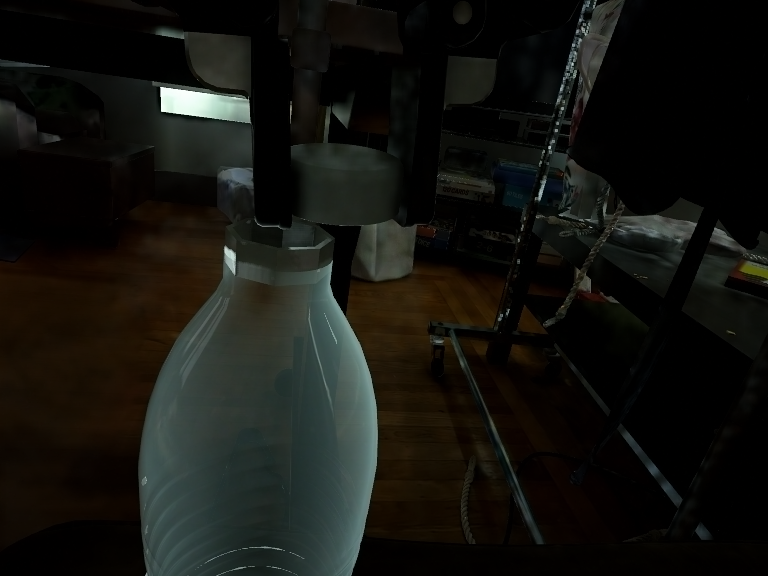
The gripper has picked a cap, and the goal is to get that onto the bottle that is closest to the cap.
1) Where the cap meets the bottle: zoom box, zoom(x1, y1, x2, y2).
zoom(90, 0, 460, 370)
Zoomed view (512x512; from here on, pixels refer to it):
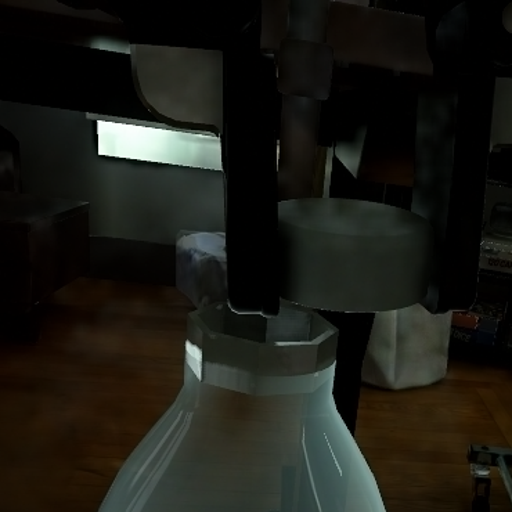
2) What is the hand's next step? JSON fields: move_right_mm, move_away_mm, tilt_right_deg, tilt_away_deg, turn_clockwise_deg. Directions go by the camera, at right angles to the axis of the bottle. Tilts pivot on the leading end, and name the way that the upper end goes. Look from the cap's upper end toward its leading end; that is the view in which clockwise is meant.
{"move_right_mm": -13.0, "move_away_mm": -8.1, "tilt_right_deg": 3, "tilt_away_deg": 5, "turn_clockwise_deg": 0}
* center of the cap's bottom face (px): (345, 283)
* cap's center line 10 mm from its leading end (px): (348, 226)
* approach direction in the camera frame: [-0.14, 0.92, 0.38]
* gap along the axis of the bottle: 6.1 mm
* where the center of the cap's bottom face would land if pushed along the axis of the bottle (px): (341, 315)
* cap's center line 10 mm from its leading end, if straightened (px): (351, 226)
